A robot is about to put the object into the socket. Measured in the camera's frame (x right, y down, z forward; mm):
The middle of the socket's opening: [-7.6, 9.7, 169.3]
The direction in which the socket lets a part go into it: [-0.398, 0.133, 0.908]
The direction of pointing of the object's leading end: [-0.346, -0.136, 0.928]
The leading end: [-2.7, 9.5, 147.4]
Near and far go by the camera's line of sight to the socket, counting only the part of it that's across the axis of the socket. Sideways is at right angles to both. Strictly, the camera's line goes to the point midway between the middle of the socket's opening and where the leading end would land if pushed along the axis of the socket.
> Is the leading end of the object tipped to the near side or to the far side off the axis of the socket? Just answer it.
Far side
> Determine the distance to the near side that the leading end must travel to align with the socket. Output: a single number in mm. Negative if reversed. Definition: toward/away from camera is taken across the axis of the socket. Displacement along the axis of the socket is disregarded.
-4.7
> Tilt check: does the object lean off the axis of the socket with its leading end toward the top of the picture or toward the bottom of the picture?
Up
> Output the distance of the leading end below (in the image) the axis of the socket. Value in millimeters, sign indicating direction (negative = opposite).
+2.0
